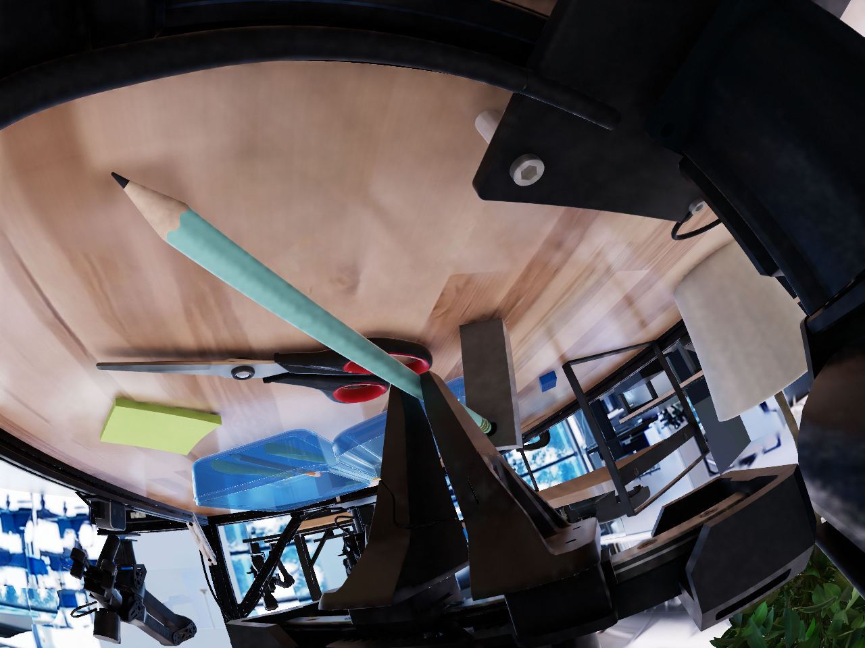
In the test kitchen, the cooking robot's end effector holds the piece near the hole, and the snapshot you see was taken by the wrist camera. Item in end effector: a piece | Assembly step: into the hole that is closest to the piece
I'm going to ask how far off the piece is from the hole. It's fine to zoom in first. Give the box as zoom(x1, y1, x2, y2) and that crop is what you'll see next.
zoom(450, 360, 550, 460)
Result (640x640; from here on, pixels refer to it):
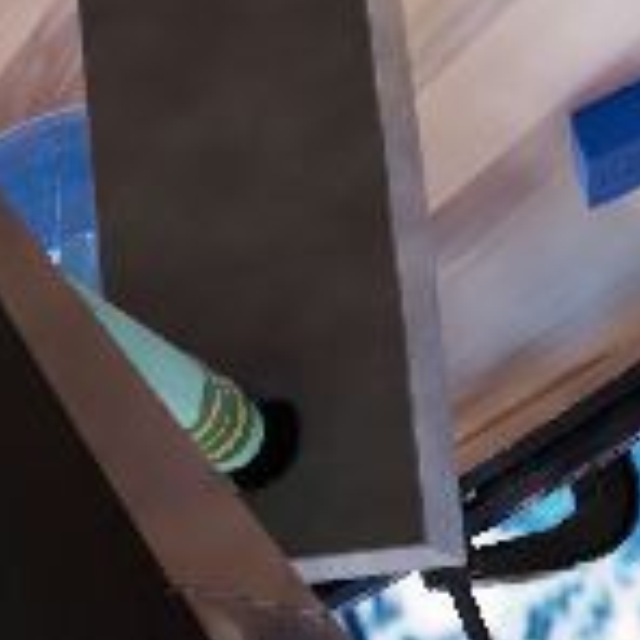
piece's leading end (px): [230, 434]
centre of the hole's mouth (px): [242, 433]
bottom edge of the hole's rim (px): [243, 491]
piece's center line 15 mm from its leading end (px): [176, 402]
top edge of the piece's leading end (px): [230, 397]
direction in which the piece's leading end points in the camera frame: [0.41, 0.41, 0.81]
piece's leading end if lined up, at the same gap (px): [238, 431]
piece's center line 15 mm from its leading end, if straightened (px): [194, 415]
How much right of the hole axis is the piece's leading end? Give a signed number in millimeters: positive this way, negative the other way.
-1
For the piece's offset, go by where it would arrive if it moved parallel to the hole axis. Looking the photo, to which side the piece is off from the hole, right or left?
Left
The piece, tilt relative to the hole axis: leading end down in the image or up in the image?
down
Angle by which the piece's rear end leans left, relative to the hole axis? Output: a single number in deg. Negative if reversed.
5
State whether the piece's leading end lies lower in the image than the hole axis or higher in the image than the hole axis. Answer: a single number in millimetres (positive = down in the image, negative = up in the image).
0
